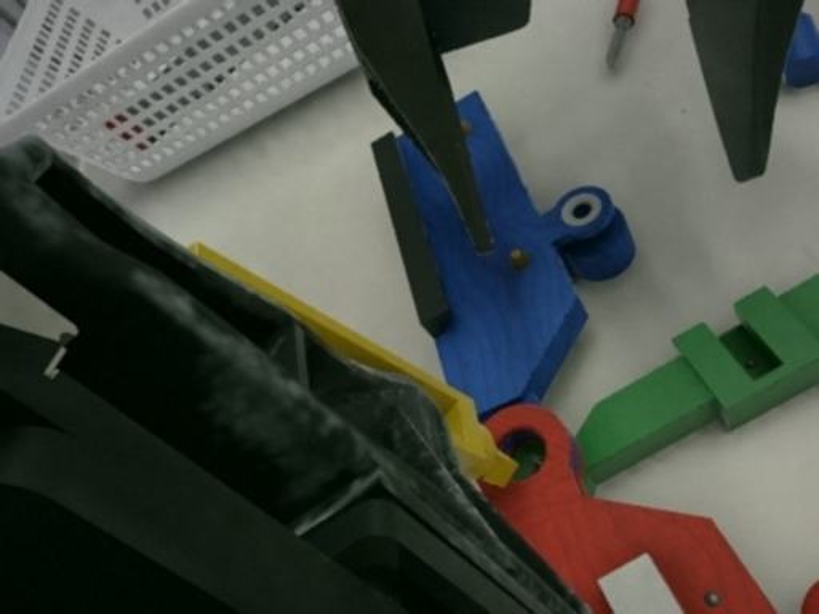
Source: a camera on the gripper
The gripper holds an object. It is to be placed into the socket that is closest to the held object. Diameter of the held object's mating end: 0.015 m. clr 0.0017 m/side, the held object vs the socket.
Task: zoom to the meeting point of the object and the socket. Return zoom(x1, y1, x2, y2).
zoom(430, 420, 590, 580)
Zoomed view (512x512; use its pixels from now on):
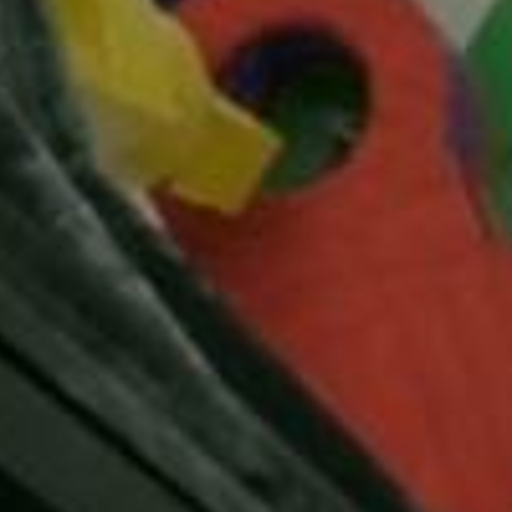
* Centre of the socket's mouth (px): [282, 103]
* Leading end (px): [218, 143]
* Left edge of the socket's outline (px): [198, 119]
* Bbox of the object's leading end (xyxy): [151, 77, 287, 213]
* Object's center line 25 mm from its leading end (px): [91, 86]
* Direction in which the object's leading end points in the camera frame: [0.56, 0.38, 0.73]
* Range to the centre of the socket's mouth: 24.0 cm
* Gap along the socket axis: 10 mm
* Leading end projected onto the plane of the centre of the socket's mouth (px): [255, 176]
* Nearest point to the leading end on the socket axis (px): [246, 67]
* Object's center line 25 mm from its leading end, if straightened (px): [115, 53]
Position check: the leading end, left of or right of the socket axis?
Left
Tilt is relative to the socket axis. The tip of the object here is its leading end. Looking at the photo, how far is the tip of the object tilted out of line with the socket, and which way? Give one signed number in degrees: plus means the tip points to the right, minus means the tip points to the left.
6.2°
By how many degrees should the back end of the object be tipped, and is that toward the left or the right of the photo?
6.2°, toward the right.
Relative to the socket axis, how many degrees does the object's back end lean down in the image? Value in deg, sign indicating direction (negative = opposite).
+5.8
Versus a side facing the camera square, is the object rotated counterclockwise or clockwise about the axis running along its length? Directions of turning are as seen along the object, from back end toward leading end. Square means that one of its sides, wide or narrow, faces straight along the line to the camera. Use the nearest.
Clockwise
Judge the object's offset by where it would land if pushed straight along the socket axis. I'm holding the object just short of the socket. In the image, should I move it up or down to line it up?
up
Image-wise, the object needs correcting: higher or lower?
Higher
